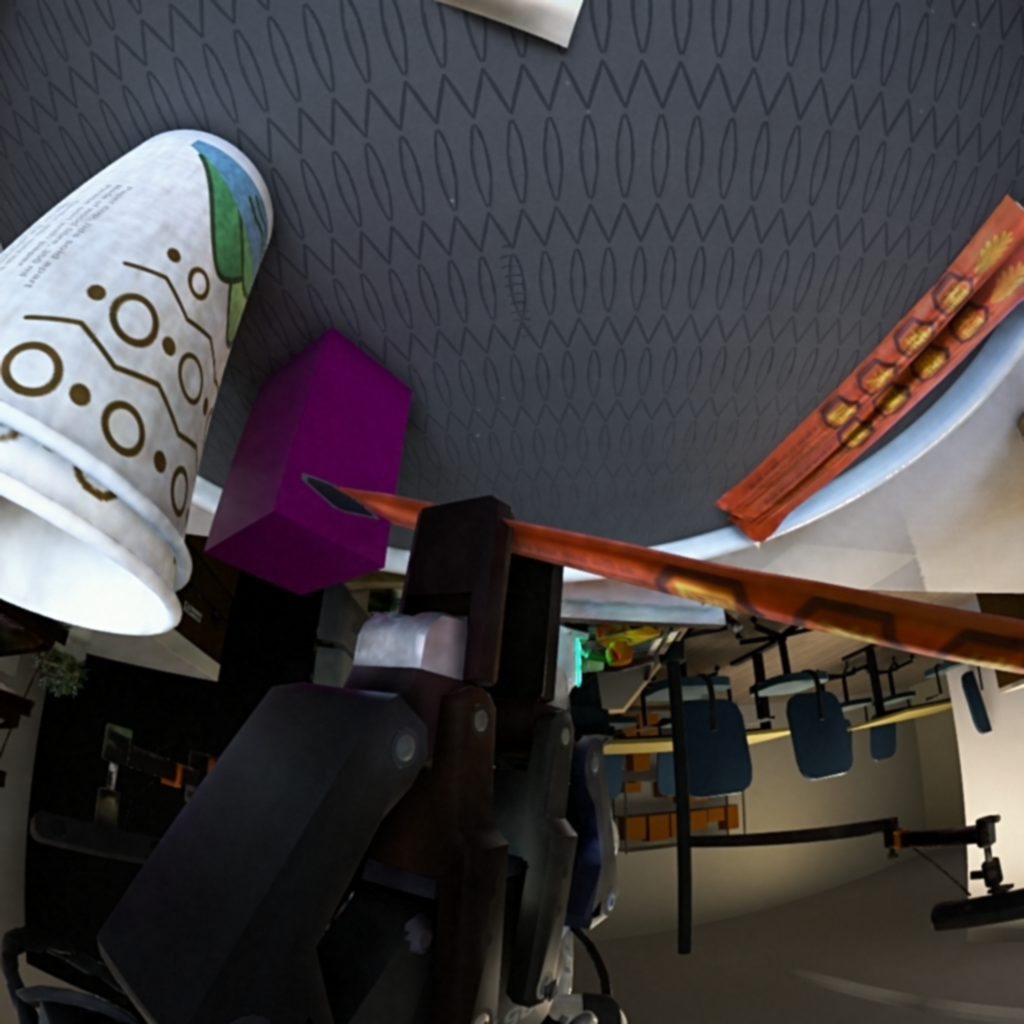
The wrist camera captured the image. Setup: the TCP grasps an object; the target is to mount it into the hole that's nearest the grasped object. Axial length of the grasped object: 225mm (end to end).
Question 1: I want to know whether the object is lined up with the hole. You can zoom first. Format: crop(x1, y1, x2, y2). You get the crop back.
crop(140, 120, 690, 670)
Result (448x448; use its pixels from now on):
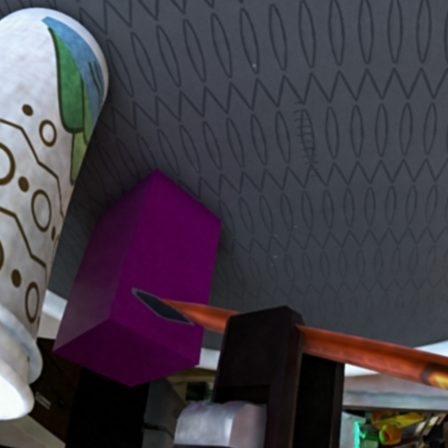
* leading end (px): [183, 314]
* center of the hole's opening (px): [164, 309]
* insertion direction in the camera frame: [-0.81, 0.28, 0.51]
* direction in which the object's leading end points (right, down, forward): [-0.79, -0.15, 0.60]
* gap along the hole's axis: 15.9 mm
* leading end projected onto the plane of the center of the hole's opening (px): [157, 326]

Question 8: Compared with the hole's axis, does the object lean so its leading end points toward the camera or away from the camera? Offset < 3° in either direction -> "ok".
away

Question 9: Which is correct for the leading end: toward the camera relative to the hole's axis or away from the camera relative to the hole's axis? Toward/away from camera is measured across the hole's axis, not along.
toward

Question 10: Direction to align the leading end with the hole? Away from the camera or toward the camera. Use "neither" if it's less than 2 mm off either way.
away

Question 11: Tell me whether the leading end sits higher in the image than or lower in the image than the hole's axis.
lower

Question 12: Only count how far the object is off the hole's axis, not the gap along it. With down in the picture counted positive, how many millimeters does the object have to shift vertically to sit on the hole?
-4.8 mm

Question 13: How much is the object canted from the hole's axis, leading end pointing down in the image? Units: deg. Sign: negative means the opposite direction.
-22

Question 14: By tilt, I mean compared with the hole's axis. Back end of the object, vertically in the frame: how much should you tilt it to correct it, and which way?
22°, up
